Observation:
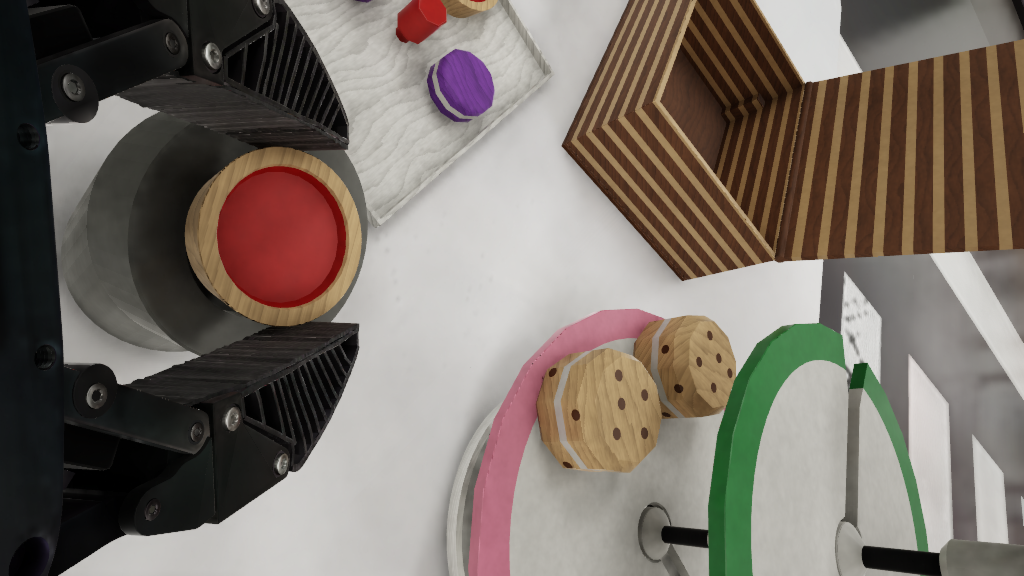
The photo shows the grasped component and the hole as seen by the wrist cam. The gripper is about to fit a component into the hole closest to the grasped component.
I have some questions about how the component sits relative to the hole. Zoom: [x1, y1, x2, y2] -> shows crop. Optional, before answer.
[90, 90, 460, 460]
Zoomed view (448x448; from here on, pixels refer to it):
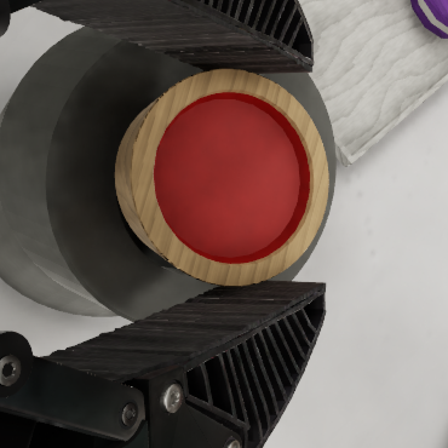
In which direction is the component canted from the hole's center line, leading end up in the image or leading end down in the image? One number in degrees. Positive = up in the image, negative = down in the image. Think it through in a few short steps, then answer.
Leading end at (204, 179)
10 mm back along its center line: (225, 178)
If it were straight, that would be at (227, 185)
The difference has a component of 5.7 px up in the image
At about 4.07 px/mm, that's 5.7 / 4.07 = 1.4 mm
Its tail end leans asin(1.4 / 10) = 8° that way, so its leading end points down in the image
=> -8
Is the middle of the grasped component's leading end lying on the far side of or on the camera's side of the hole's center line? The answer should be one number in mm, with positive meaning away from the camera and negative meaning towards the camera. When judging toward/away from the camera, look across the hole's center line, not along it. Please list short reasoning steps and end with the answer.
Leading end at (204, 179), hole at (215, 180)
Gap along the axis ≈ 9.6 mm
Pushed straight in, it lands at (183, 173)
Its miss has a component of 32.8 px towards the camera
Scale that way ≈ 3.42 px/mm
Offset = 32.8 / 3.42 = 9.6 mm
=> -9.6
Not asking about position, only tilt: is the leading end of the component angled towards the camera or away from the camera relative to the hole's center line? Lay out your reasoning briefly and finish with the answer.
Leading end at (204, 179)
10 mm back along its center line: (225, 178)
If it were straight, that would be at (227, 185)
The difference has a component of 3.4 px towards the camera
At about 3.58 px/mm, that's 3.4 / 3.58 = 0.9 mm
Its tail end leans asin(0.9 / 10) = 5° that way, so its leading end points away from the camera
=> away
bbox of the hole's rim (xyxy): [115, 79, 296, 276]
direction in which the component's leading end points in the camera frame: [-0.77, -0.05, 0.64]
